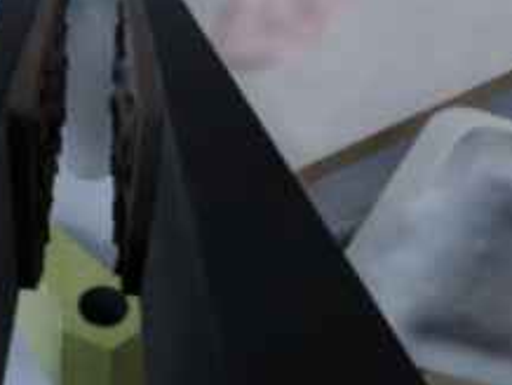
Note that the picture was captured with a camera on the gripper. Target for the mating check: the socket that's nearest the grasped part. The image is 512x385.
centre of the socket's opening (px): (103, 305)
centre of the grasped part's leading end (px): (90, 171)
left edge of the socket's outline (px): (79, 304)
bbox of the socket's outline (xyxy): [79, 286, 127, 325]
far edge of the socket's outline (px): (103, 286)
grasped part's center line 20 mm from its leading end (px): (92, 78)
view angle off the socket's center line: 43.2°
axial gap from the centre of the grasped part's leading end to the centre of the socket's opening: 34.7 mm
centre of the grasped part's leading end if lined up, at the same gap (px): (107, 172)
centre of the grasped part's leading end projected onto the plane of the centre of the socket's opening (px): (88, 304)

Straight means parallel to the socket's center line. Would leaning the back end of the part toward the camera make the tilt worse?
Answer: Yes

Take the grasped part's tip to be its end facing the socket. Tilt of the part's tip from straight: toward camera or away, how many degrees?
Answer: Away, 1.8°
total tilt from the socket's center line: 1.8°
